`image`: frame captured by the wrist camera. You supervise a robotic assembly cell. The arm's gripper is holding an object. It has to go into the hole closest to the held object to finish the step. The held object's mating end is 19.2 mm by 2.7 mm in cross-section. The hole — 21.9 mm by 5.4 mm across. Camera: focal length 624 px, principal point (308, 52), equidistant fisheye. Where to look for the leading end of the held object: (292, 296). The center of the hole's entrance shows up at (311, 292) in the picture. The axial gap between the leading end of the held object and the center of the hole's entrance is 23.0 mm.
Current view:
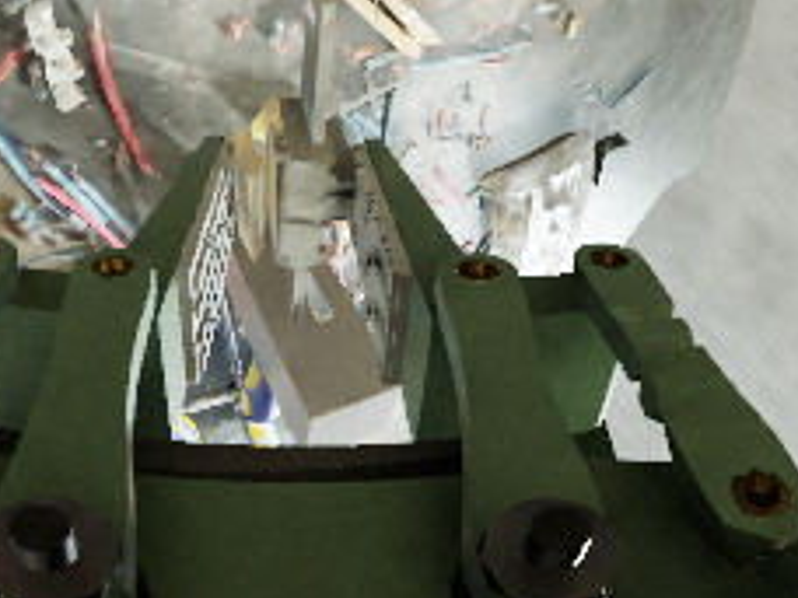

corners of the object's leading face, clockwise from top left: (284, 274), (292, 274), (301, 319), (293, 320)
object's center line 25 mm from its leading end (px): (296, 238)
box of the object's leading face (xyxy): [284, 274, 301, 320]
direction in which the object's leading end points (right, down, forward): [-0.06, 0.89, 0.45]
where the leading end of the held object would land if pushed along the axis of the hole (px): (289, 335)
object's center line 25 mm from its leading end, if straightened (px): (296, 245)
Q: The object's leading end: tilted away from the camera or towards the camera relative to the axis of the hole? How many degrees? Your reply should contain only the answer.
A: towards, 6°
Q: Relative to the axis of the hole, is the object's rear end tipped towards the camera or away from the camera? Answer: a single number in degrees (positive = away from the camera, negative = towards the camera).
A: 6
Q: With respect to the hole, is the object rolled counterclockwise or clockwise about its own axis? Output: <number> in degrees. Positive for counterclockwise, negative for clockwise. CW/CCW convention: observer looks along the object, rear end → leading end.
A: -14
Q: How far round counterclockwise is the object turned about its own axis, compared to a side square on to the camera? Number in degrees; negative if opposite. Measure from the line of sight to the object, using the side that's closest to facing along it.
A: 12
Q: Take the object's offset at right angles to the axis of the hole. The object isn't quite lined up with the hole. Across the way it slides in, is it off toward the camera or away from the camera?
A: toward
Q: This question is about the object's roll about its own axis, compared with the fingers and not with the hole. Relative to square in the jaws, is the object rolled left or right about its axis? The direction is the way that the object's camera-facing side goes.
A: right
